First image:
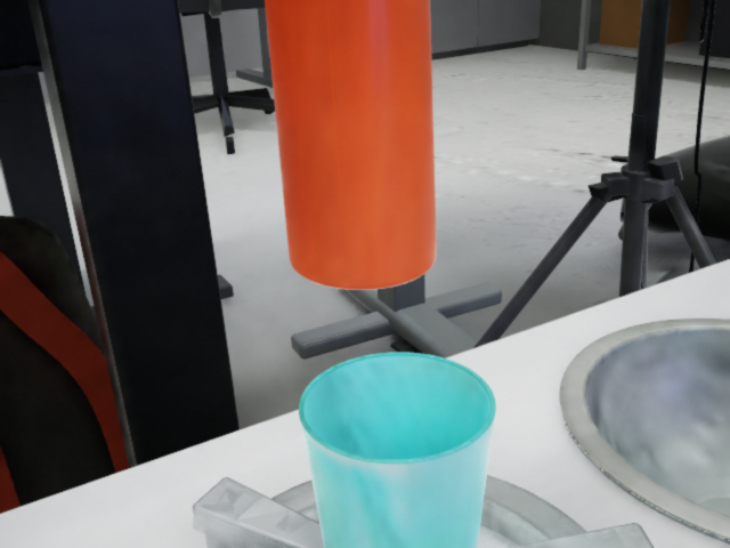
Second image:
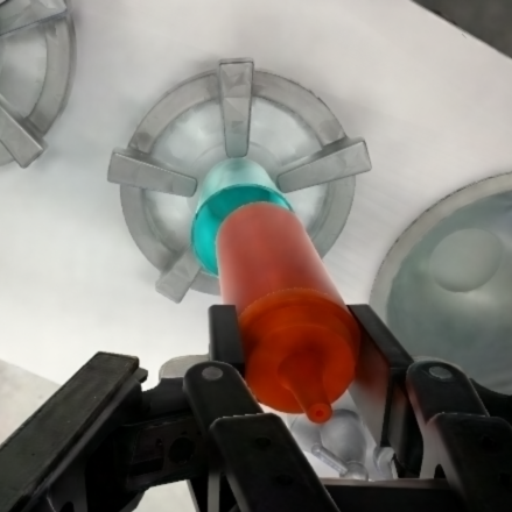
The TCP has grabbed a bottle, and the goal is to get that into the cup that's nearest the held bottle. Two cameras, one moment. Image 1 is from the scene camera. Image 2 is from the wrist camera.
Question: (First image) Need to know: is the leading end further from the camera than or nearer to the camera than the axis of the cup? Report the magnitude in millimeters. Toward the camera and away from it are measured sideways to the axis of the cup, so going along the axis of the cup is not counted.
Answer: further, 8.5 mm
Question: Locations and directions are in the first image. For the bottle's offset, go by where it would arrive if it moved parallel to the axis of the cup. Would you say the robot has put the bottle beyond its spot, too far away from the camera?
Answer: Yes
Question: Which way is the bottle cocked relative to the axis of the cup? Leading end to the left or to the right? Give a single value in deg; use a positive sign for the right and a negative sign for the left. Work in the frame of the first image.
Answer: -1
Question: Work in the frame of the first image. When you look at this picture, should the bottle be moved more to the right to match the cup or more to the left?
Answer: right
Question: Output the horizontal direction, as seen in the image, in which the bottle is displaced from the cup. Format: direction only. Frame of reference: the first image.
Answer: left
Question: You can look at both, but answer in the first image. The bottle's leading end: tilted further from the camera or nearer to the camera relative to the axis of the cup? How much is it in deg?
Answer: further, 1°
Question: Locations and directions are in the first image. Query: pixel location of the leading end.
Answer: [363, 259]
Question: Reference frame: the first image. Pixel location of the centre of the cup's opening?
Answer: [396, 400]
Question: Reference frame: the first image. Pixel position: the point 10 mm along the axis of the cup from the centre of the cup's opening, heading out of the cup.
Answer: [395, 365]
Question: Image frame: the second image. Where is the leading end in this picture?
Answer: [260, 242]
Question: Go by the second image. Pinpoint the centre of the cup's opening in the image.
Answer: [244, 235]
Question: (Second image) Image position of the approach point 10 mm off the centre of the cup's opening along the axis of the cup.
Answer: [246, 243]
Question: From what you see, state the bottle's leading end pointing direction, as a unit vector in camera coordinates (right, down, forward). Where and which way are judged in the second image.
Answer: [0.06, -0.45, 0.89]
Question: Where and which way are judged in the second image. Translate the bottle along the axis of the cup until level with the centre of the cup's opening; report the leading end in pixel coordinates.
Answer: [253, 214]
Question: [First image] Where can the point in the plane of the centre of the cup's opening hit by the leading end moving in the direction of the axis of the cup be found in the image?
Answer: [368, 383]
